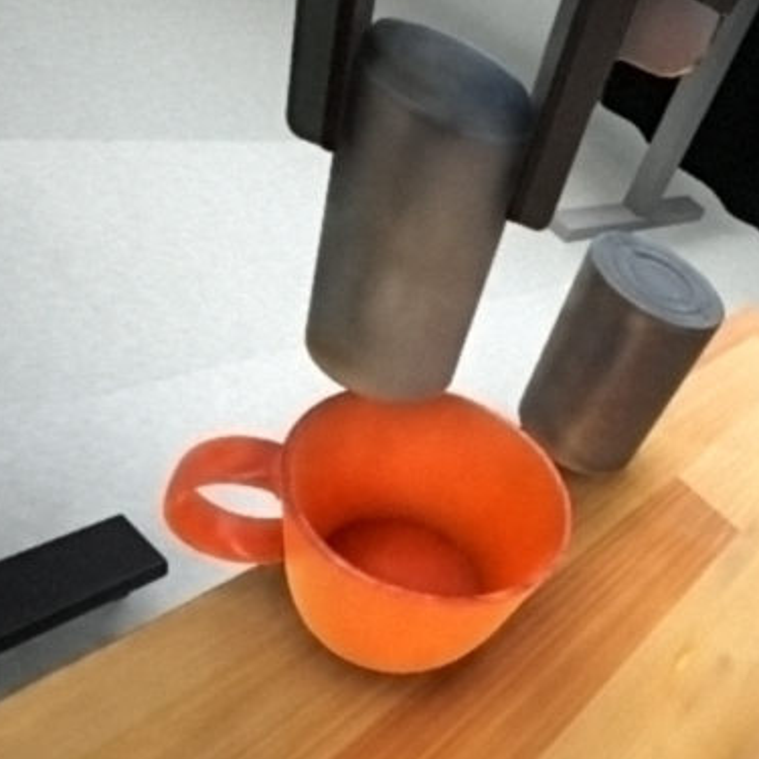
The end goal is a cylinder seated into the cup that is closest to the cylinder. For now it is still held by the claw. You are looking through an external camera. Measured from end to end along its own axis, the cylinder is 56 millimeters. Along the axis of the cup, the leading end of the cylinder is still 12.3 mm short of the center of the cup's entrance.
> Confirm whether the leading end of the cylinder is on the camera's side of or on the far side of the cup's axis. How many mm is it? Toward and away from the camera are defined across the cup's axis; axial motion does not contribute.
17.1 mm to the far side
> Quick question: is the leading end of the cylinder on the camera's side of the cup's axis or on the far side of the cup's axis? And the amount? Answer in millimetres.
17.1 mm to the far side
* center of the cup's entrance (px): (439,482)
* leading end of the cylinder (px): (382,355)
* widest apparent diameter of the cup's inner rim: 281 px
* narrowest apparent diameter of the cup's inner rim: 195 px
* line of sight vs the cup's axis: 44 deg
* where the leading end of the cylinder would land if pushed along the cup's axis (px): (370,400)
